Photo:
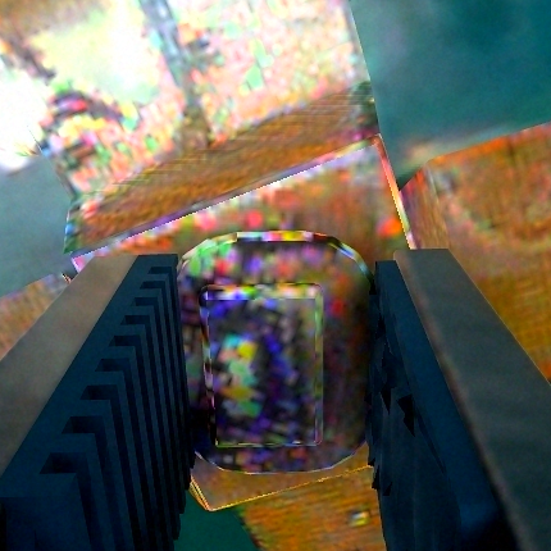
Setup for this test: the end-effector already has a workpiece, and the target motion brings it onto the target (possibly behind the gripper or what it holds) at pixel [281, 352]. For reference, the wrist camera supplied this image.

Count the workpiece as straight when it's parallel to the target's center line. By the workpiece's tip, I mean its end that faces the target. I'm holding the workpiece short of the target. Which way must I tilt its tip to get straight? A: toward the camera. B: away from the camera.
A

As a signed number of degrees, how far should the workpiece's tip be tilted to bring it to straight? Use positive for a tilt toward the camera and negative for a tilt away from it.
+2°

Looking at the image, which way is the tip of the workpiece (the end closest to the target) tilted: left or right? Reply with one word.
left

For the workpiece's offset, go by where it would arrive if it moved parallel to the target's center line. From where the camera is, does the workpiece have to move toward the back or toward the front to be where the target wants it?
back
